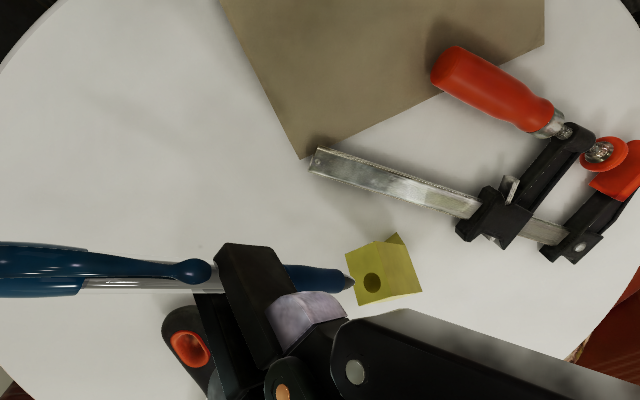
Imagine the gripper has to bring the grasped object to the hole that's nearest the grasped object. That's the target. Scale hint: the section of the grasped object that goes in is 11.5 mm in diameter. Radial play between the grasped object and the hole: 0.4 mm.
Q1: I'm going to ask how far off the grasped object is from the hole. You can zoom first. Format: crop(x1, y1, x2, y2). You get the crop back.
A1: crop(260, 240, 420, 400)
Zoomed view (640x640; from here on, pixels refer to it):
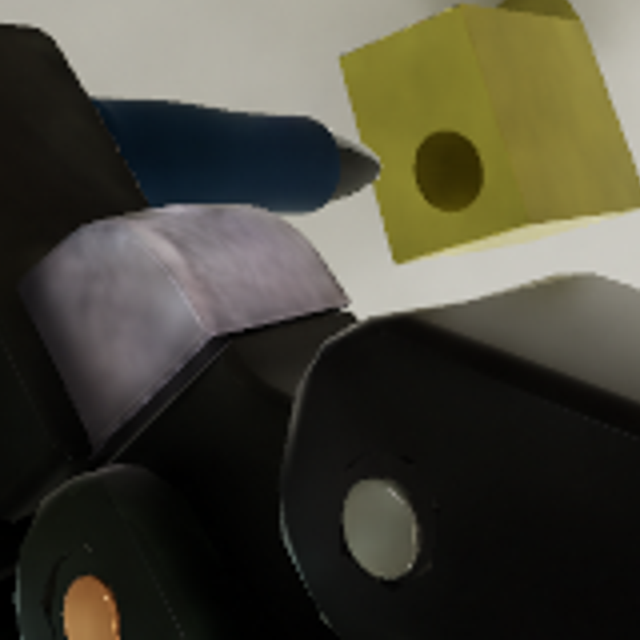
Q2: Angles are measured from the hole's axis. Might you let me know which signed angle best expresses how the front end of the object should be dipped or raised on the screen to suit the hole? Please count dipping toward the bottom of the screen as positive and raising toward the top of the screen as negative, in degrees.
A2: -3°
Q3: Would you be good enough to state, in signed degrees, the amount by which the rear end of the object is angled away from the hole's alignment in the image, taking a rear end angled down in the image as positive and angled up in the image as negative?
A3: -3°
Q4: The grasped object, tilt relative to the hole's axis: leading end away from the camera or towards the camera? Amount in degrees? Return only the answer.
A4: 3 deg away
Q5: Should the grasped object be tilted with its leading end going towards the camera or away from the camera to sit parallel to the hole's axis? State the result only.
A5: towards
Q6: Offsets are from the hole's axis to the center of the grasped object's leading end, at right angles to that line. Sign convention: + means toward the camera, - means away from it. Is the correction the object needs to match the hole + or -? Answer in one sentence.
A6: The correction is -.
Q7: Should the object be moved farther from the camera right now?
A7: Yes
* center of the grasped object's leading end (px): (369, 167)
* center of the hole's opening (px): (447, 170)
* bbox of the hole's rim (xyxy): [413, 130, 483, 212]
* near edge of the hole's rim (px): (483, 168)
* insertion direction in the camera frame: [0.65, 0.18, 0.74]
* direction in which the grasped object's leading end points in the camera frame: [0.61, 0.24, 0.76]
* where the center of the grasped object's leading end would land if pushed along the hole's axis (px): (481, 161)
